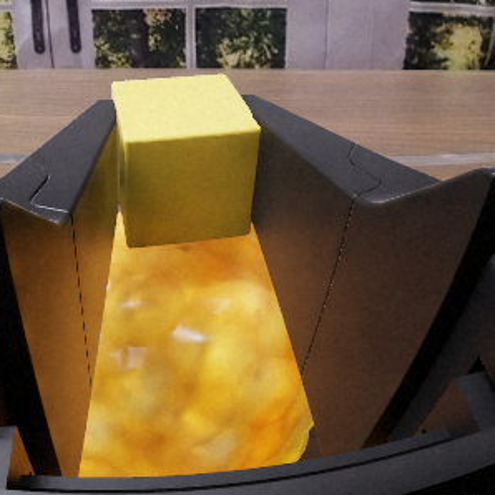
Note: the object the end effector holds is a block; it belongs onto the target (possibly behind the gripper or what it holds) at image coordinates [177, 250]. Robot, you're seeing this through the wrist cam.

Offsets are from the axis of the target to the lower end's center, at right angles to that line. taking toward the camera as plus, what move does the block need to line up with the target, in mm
+2.8 mm

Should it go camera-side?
Yes.

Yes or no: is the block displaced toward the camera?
No

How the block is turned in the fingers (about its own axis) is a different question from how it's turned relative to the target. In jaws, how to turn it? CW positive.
+5°

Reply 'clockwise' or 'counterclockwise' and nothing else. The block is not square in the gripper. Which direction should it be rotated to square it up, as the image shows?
clockwise

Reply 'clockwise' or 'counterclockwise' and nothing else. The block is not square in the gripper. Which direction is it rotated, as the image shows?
counterclockwise

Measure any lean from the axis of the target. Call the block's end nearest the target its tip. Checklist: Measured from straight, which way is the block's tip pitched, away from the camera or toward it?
The tip is pitched 7° away from the camera.
